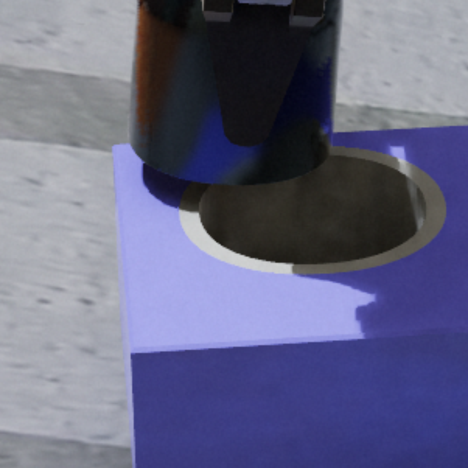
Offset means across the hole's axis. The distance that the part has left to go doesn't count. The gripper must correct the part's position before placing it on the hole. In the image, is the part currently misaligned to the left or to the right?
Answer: To the left
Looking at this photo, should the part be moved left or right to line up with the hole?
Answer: It should be moved right.
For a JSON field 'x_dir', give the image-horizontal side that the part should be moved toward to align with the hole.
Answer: right
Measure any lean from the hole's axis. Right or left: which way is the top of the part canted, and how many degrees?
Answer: Right, 5 degrees
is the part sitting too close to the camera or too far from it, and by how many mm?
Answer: too far from the camera, 14 mm
